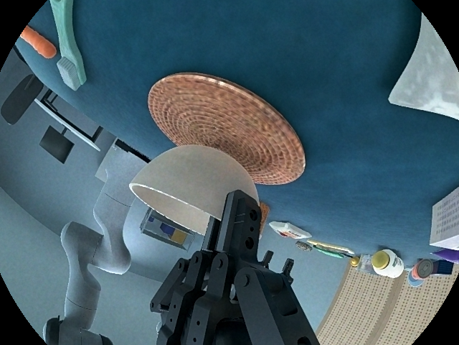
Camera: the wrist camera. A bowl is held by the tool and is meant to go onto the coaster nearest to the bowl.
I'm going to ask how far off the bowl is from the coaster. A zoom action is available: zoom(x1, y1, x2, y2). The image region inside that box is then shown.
zoom(90, 0, 370, 280)
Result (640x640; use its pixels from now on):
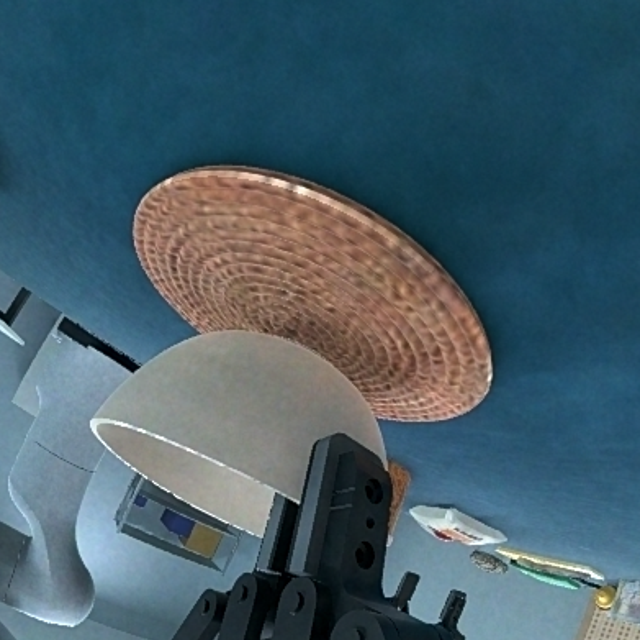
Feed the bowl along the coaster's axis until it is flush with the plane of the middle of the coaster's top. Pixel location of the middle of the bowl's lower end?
(302, 350)
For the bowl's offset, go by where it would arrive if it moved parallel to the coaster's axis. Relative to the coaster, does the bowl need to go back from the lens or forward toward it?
Forward toward the lens, 13.0 mm.
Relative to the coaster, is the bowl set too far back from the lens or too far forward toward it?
Too far back from the lens, 13.0 mm.
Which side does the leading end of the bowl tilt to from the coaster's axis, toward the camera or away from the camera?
away
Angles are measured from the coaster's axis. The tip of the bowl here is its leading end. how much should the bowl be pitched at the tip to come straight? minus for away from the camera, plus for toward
+12°
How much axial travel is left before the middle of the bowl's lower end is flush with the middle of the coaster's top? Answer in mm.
12.3 mm
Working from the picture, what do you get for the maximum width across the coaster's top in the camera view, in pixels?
394 px
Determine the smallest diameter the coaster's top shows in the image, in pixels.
181 px
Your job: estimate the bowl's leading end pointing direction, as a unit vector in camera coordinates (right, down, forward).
[0.35, -0.81, 0.48]
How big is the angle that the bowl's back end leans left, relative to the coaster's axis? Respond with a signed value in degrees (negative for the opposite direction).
0
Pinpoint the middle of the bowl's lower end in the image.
(290, 374)
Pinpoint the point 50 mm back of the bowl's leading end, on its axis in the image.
(241, 475)
